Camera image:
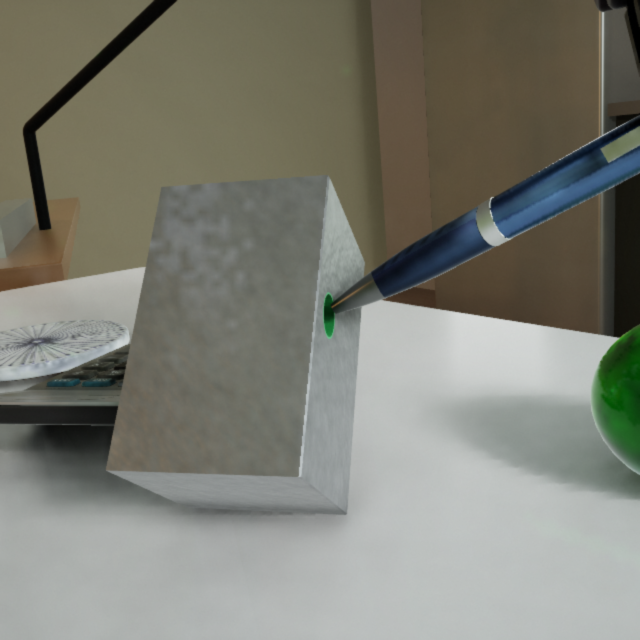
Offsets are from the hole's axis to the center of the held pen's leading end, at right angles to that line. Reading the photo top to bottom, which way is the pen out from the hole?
Toward the top
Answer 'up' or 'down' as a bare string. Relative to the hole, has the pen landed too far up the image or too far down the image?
up
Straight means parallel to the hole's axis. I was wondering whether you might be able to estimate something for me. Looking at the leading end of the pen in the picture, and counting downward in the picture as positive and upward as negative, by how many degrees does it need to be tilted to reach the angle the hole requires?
-26°
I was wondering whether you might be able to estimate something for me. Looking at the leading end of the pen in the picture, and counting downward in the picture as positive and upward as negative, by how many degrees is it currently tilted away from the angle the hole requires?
+26°
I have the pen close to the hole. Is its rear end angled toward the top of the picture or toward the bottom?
Top
